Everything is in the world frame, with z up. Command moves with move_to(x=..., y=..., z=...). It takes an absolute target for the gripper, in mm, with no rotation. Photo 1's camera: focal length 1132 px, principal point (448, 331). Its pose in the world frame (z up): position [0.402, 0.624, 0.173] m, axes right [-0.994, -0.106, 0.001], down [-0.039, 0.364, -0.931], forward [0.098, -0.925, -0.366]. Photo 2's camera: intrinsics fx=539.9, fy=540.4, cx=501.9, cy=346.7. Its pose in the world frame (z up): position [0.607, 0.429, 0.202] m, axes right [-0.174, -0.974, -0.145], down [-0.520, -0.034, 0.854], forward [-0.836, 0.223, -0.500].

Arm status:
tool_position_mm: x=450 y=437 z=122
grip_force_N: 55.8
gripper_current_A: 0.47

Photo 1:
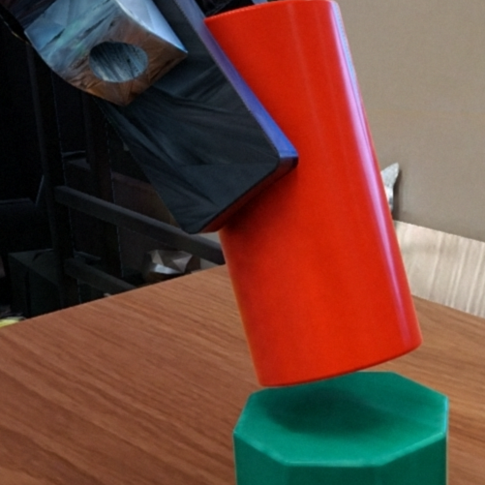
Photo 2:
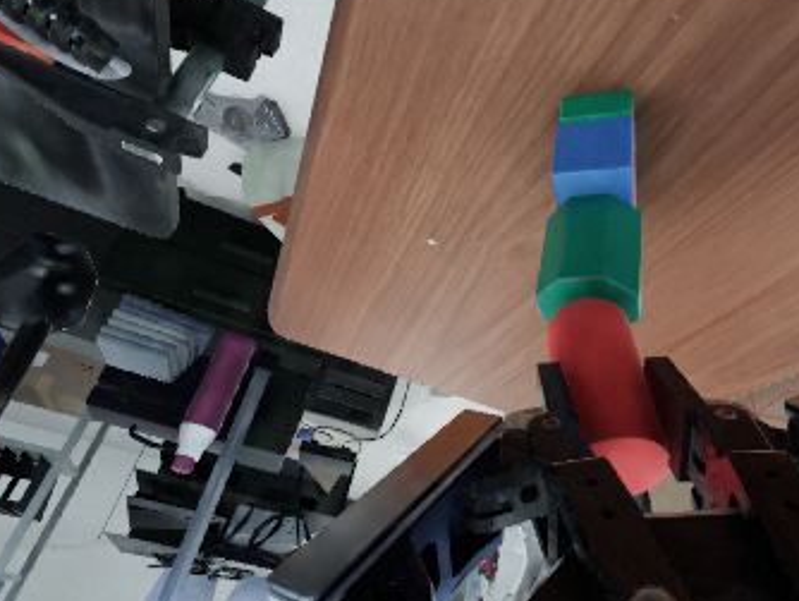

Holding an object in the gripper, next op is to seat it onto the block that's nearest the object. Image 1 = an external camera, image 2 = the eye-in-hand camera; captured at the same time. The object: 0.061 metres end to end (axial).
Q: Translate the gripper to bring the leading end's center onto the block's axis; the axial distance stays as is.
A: move_to(x=450, y=437, z=122)
